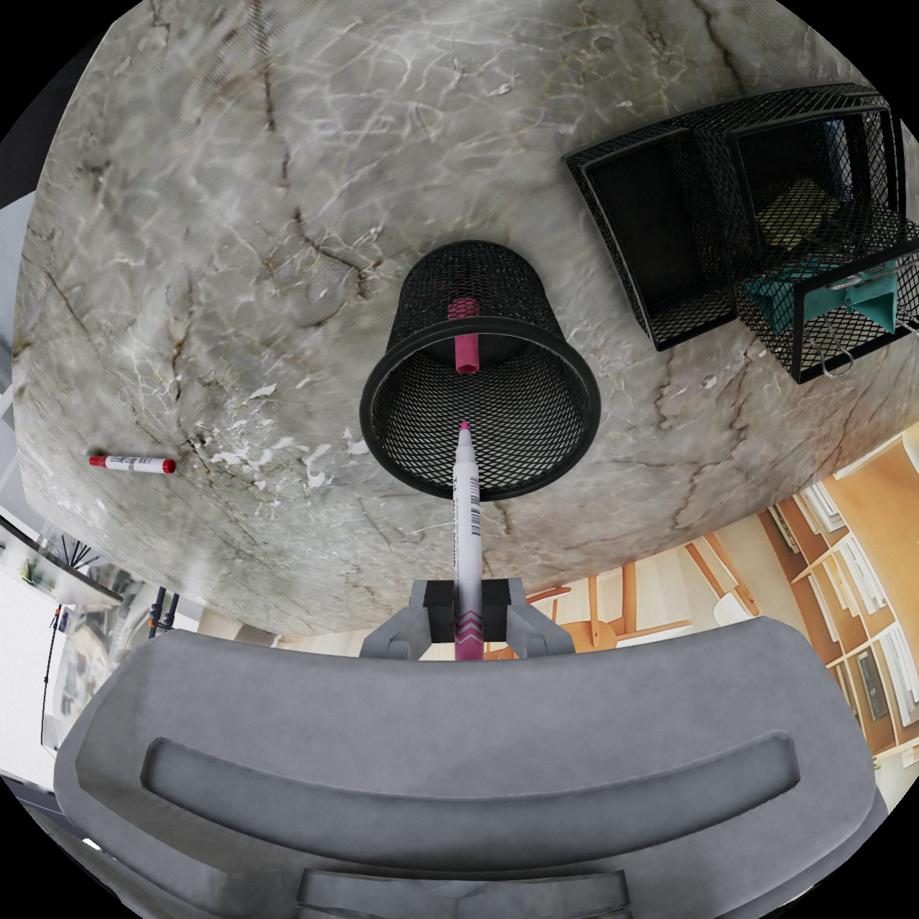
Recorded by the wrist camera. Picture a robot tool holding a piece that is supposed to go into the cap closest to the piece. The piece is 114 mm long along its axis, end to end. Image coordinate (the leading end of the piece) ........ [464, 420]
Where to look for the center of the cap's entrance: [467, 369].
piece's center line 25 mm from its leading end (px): [465, 469]
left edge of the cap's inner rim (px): [457, 369]
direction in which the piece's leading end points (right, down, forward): [-0.01, -0.88, 0.47]
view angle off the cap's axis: 65°
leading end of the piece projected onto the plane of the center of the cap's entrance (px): [462, 373]
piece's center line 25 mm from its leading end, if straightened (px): [466, 474]

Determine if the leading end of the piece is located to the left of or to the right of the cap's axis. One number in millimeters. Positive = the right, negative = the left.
-2

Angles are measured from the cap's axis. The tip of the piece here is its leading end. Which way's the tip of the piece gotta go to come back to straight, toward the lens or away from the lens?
Toward

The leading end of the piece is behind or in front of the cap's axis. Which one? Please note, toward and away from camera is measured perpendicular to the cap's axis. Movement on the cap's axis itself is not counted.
behind
